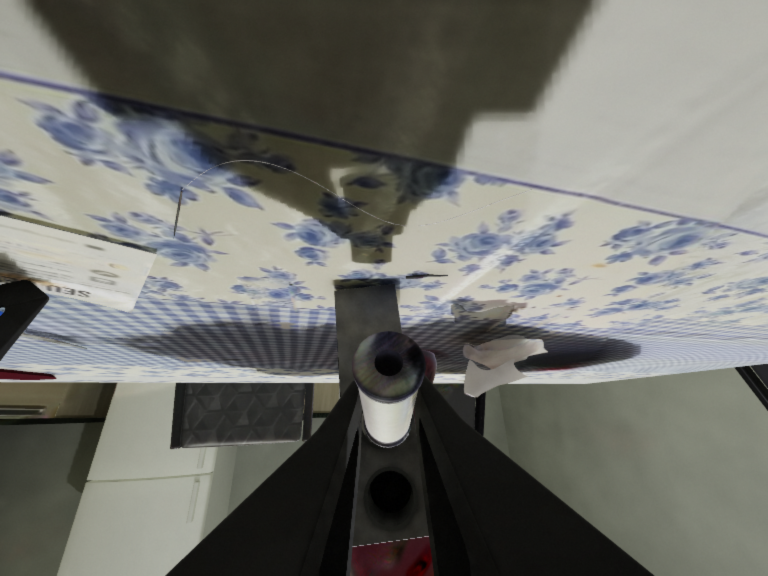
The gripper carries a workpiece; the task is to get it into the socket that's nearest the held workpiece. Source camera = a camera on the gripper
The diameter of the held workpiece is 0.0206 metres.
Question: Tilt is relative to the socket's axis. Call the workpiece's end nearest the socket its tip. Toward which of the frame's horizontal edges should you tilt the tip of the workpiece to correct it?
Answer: Toward the top edge
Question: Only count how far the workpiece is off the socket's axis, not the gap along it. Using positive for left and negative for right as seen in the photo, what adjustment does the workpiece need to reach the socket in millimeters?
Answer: +3.0 mm
